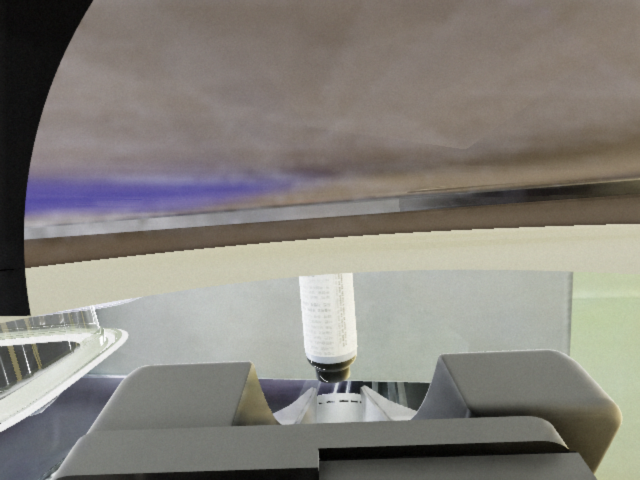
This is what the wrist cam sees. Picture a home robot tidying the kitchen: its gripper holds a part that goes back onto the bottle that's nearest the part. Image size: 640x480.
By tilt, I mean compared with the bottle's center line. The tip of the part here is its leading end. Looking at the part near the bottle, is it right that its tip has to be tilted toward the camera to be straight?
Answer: Yes
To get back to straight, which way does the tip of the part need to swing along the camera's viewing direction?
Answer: Toward the camera
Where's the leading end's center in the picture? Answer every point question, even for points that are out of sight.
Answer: [339, 396]
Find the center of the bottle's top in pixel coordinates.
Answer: [333, 374]
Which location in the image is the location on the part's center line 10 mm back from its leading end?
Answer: [340, 420]
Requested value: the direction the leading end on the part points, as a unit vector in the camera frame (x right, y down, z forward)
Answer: [-0.02, -0.84, 0.54]
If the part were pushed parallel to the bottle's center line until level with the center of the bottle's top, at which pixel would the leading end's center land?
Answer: [337, 373]
